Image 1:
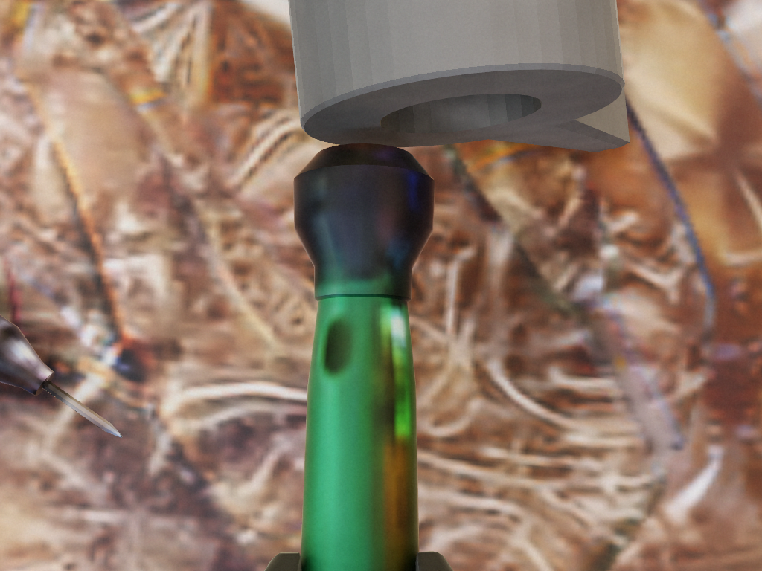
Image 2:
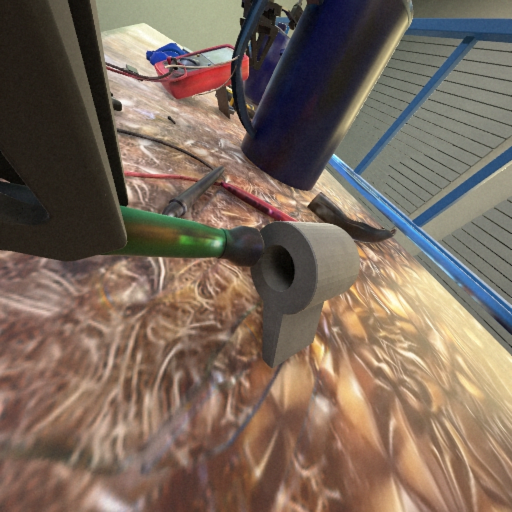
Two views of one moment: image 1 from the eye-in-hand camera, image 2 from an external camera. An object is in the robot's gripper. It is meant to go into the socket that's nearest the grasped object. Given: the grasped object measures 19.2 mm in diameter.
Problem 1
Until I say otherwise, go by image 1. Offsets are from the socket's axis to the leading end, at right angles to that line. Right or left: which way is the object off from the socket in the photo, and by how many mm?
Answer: Left, 14 mm
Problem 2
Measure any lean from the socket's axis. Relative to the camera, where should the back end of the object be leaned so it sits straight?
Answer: Away from the camera
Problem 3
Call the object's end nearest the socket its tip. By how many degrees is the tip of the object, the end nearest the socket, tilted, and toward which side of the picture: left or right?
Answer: 6° to the right
